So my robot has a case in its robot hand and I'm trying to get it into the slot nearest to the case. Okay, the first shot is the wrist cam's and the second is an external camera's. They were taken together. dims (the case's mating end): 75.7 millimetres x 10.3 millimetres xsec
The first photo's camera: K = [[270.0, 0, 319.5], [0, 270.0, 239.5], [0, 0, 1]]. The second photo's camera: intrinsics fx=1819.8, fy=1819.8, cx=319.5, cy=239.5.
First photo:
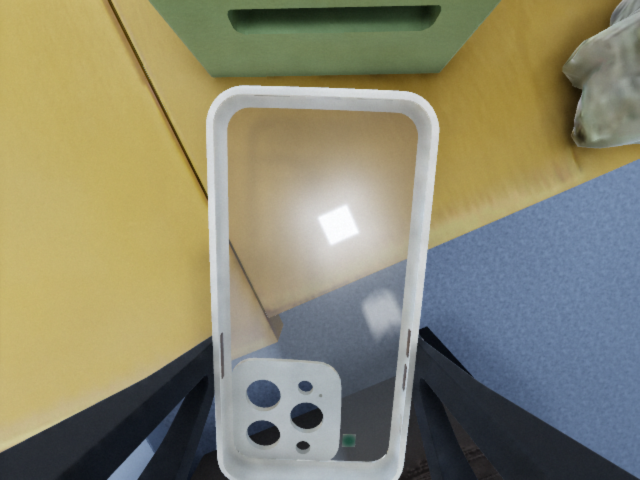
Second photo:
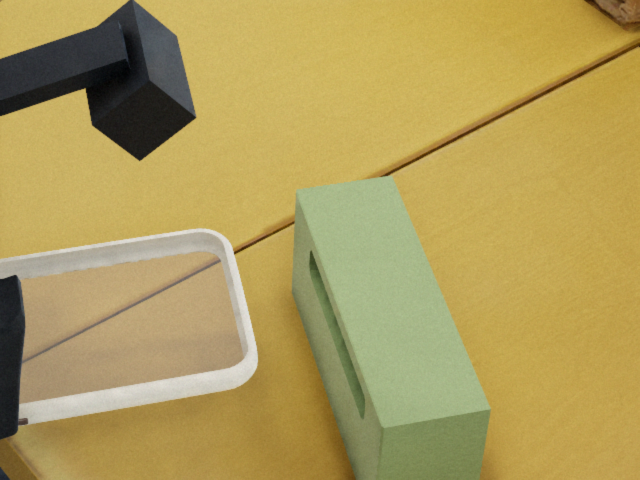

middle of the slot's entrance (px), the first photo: [333, 20]
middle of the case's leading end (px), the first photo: [323, 90]
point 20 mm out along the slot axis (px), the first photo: [333, 75]
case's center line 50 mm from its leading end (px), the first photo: [318, 242]
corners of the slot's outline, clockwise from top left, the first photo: [224, 9], [444, 4], [429, 30], [236, 34]
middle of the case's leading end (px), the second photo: [245, 300]
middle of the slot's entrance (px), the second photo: [336, 333]
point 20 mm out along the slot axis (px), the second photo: [283, 341]
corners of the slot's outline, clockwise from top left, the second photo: [310, 246], [365, 399], [363, 425], [308, 272]
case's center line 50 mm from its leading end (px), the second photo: [108, 323]
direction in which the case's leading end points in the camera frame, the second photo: [0.98, -0.16, 0.13]
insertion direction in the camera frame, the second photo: [0.97, -0.15, 0.21]
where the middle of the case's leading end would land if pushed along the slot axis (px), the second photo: [335, 286]
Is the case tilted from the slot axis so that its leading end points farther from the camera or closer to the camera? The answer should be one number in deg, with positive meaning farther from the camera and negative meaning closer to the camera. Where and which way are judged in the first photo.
-4
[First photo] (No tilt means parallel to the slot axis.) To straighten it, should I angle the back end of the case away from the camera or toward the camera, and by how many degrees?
Toward the camera, 4 degrees
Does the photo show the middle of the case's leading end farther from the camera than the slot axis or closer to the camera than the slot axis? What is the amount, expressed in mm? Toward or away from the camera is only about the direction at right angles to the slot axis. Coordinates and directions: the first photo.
closer, 21 mm
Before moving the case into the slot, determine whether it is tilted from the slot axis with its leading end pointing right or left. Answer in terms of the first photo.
right
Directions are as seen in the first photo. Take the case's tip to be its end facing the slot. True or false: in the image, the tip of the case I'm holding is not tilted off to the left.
True
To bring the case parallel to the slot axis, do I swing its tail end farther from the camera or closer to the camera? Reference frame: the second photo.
closer
